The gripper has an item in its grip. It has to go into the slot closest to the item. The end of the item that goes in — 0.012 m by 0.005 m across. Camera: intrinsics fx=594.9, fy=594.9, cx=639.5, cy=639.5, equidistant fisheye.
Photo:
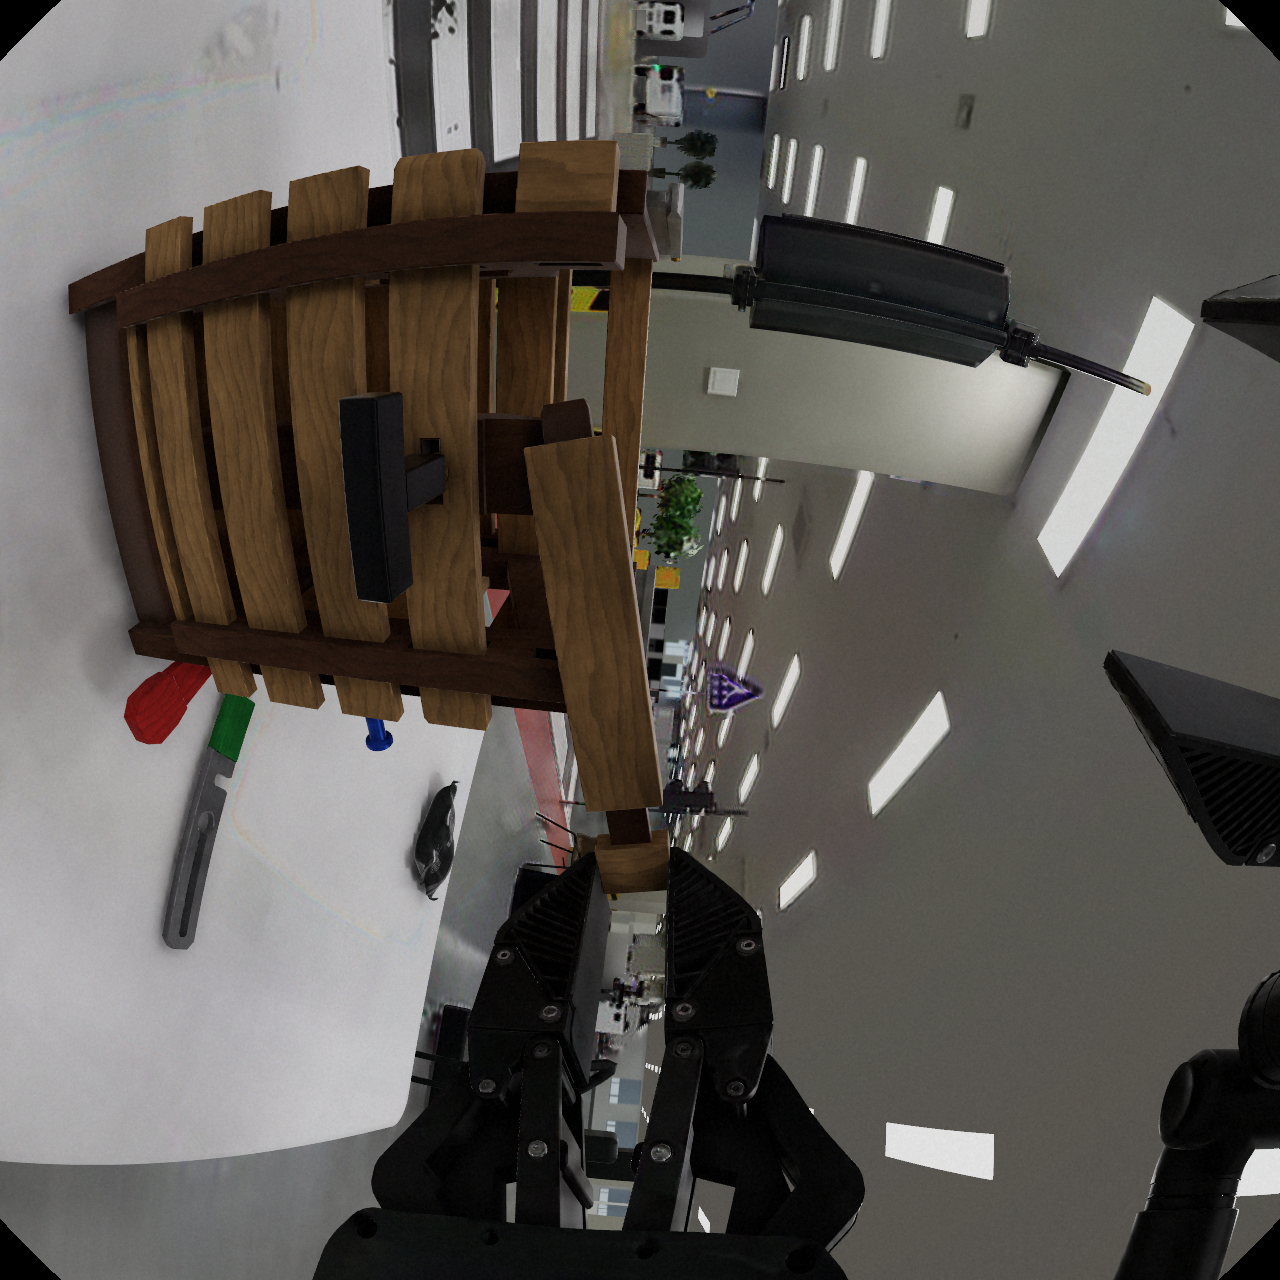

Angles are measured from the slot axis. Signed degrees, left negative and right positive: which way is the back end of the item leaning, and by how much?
+9°

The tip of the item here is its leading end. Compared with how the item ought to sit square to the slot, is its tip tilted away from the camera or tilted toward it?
Away from the camera

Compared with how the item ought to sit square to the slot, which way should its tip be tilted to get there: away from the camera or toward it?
Toward it

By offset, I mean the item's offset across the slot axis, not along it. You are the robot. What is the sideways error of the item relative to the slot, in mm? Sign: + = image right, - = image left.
+0.6 mm

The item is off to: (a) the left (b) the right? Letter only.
b
